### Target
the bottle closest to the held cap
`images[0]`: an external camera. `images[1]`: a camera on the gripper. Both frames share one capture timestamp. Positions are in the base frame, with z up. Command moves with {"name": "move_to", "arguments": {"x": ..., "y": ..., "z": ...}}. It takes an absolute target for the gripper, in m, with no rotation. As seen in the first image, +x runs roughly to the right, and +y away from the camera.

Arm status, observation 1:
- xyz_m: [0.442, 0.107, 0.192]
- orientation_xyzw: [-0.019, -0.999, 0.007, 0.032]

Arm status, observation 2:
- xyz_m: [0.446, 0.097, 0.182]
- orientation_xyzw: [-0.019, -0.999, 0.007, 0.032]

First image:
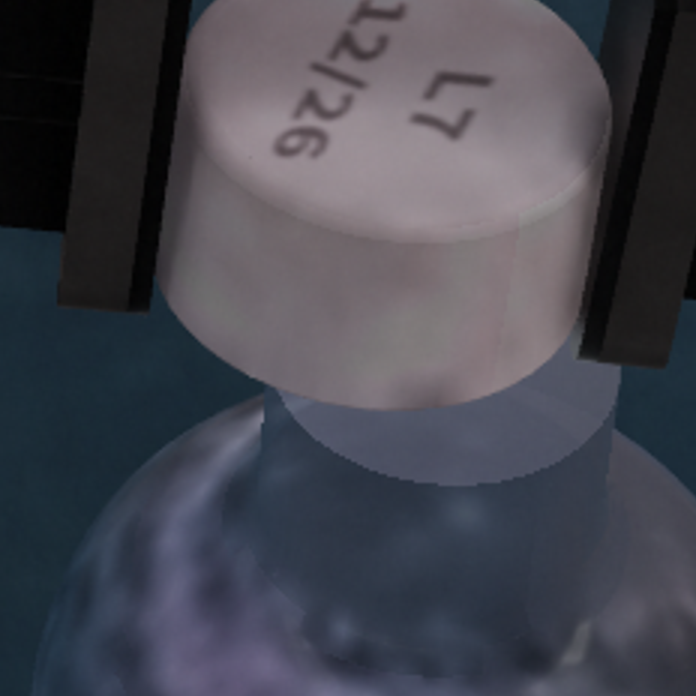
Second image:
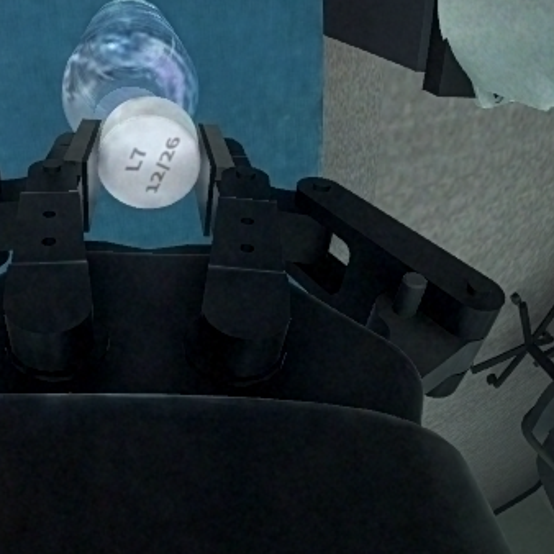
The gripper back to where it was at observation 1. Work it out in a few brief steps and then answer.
Now at [0.446, 0.097, 0.182]
Move by [-0.004, 0.010, 0.010]
x: 0.446 - 0.004 = 0.442
y: 0.097 + 0.010 = 0.107
z: 0.182 + 0.010 = 0.192
=> {"name": "move_to", "arguments": {"x": 0.442, "y": 0.107, "z": 0.192}}
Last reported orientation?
[-0.019, -0.999, 0.007, 0.032]
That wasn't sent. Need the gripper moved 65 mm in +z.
{"name": "move_to", "arguments": {"x": 0.446, "y": 0.097, "z": 0.247}}
